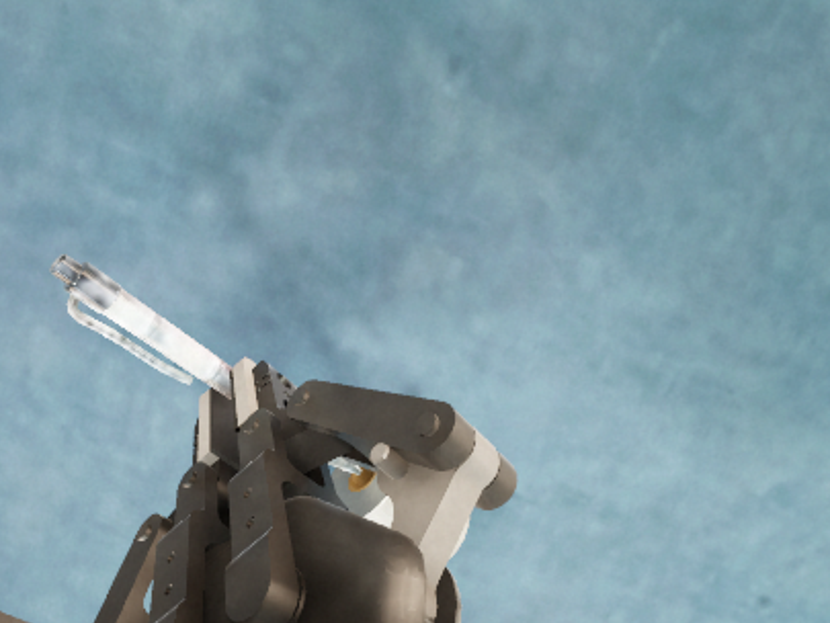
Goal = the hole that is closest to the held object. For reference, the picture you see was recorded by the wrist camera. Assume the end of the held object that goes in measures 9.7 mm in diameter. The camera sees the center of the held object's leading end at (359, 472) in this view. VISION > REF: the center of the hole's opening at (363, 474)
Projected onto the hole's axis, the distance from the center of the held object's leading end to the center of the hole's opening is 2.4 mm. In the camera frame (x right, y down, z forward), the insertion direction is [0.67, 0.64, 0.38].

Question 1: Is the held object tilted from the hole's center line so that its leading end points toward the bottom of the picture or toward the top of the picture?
up
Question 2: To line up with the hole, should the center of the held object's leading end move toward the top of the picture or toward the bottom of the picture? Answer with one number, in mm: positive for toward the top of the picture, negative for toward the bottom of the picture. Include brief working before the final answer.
Leading end at (359, 472), hole at (363, 474)
Gap along the axis ≈ 2.4 mm
Pushed straight in, it lands at (362, 475)
Its miss has a component of 0.5 px toward the bottom of the picture
Scale that way ≈ 2.39 px/mm
Offset = 0.5 / 2.39 = 0.2 mm
So: 0.2
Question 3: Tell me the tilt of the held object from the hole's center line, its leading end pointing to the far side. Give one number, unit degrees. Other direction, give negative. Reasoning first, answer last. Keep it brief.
If it were straight, the held object would be seen about 58° from end-on
It's seen about 47° from end-on
Its tail end leans 58 - 47 = 11° to the near side, so its leading end points to the far side
So: 11
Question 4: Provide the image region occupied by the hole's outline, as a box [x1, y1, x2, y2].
[350, 460, 375, 489]
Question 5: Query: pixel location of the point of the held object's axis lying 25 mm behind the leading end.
(321, 445)
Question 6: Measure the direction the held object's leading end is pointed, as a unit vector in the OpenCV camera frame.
[0.62, 0.55, 0.56]
